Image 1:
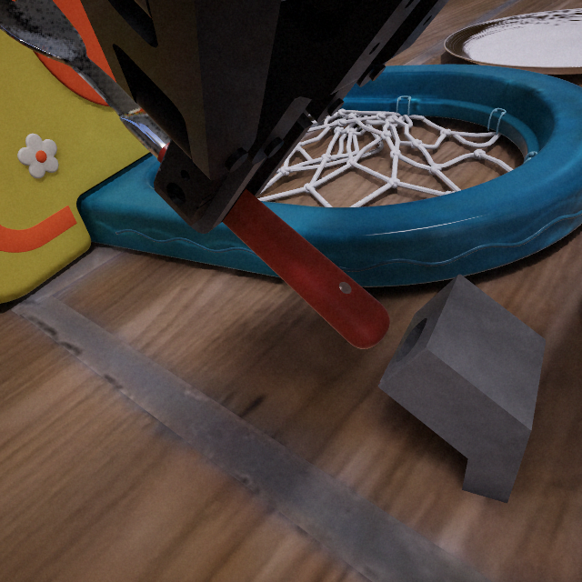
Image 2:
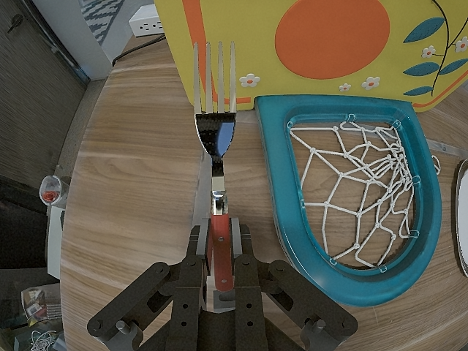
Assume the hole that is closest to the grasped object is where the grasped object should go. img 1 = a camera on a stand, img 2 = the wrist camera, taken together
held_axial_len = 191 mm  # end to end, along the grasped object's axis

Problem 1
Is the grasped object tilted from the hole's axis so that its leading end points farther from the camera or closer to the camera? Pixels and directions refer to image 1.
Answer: farther
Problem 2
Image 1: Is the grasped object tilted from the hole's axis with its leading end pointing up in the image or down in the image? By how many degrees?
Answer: down, 4.2°
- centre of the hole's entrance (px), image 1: (411, 339)
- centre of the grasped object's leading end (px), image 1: (382, 337)
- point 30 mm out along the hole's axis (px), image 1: (332, 277)
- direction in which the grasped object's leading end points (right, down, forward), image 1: [0.74, 0.68, -0.02]
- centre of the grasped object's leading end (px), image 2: (224, 289)
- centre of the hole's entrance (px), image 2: (228, 296)
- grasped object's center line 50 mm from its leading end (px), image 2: (222, 251)
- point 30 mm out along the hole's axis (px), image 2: (226, 275)
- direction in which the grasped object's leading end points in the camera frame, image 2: [0.01, 0.93, 0.37]
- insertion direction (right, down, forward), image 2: [0.04, 0.95, 0.30]
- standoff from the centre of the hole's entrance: 6.9 mm
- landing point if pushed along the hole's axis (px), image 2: (225, 293)
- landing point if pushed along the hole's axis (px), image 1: (400, 352)
